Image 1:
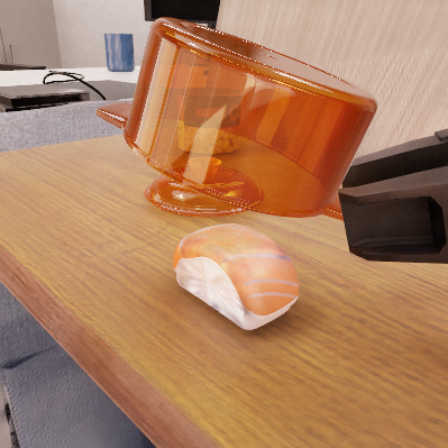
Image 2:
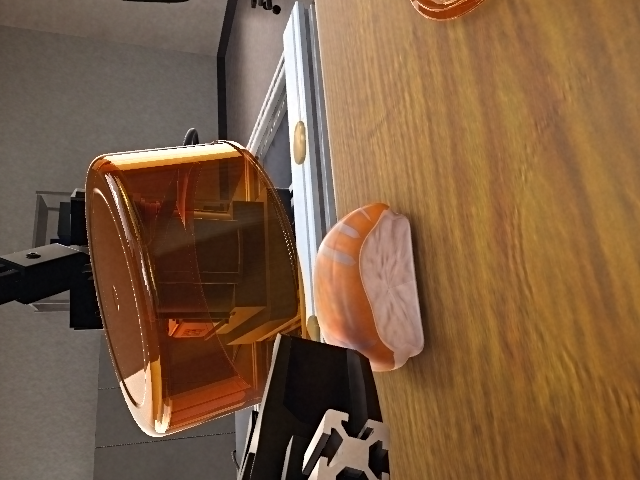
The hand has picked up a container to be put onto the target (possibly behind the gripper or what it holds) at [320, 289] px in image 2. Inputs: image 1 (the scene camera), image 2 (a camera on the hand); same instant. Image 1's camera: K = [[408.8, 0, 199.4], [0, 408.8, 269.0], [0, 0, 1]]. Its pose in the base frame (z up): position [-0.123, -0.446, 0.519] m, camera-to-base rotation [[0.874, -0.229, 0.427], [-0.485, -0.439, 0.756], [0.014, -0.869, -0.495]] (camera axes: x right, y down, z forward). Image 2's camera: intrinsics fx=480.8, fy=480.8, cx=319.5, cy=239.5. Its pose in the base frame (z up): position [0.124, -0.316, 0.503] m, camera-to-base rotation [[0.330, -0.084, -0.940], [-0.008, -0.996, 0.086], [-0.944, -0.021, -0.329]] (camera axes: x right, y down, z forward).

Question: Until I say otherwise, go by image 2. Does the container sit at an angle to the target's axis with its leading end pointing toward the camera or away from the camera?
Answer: Away
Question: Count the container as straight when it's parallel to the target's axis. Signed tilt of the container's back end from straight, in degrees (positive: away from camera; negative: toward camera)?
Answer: -13°
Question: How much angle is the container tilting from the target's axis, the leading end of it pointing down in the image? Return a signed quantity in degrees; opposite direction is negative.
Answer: -12
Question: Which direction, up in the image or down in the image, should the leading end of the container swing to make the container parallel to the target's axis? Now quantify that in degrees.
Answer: Down, 12°
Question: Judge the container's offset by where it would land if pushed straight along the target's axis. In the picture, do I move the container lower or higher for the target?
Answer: Move it lower in the picture.
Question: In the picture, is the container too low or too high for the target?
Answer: It's too high in the picture.
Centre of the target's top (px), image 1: (235, 234)
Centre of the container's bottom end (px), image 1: (231, 160)
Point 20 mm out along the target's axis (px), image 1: (238, 187)
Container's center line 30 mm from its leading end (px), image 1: (259, 81)
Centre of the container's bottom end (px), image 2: (238, 271)
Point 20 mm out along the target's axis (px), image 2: (264, 289)
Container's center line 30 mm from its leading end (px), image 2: (144, 291)
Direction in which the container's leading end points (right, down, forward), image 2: [0.83, -0.17, 0.53]
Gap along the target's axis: 29 mm
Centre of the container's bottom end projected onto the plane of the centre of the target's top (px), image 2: (321, 271)
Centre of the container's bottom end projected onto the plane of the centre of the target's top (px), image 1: (227, 228)
